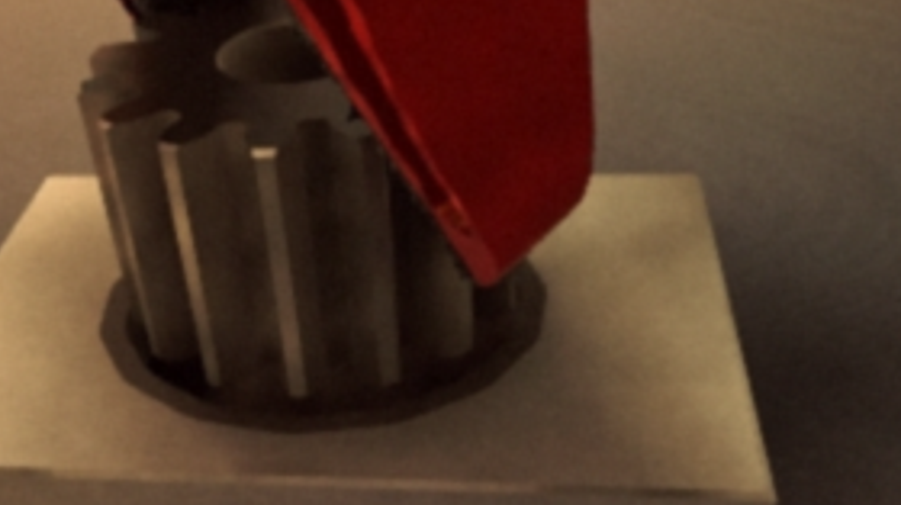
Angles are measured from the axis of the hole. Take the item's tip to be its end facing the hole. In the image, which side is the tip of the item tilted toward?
Right
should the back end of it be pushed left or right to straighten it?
right
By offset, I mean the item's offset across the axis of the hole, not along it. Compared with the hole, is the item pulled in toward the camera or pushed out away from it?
Pulled in
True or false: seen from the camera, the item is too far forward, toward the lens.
True
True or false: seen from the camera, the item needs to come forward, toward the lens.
False
